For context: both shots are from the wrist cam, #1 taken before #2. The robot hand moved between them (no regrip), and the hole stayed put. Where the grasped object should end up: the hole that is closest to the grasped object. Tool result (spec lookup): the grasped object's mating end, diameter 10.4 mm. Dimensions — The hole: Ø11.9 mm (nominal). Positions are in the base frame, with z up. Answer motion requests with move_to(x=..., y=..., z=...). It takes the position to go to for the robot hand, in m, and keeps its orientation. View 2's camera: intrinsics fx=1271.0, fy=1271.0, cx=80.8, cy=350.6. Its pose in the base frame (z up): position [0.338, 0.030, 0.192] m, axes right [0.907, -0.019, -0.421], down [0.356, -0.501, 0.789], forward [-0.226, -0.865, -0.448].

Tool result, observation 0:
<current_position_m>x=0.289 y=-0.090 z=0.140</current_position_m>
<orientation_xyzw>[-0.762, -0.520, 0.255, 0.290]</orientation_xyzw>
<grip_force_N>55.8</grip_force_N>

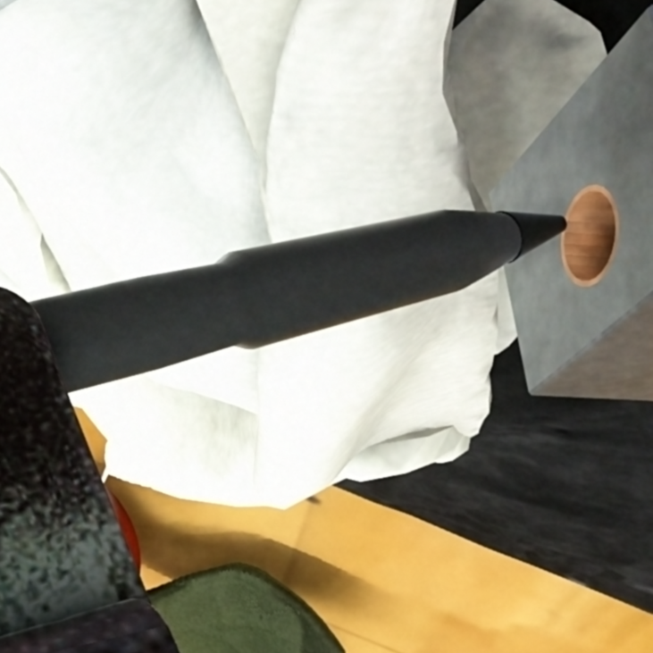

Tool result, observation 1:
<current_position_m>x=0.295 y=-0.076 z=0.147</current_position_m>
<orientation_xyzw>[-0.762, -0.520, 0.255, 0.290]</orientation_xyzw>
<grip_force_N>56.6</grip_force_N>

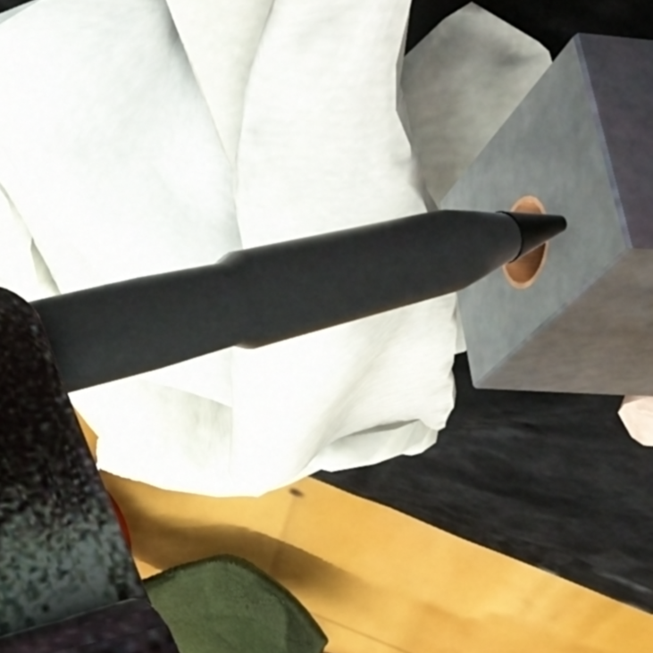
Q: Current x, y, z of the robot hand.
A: x=0.295 y=-0.076 z=0.147
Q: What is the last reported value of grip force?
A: 56.6 N
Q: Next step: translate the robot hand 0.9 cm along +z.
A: move_to(x=0.295, y=-0.076, z=0.156)
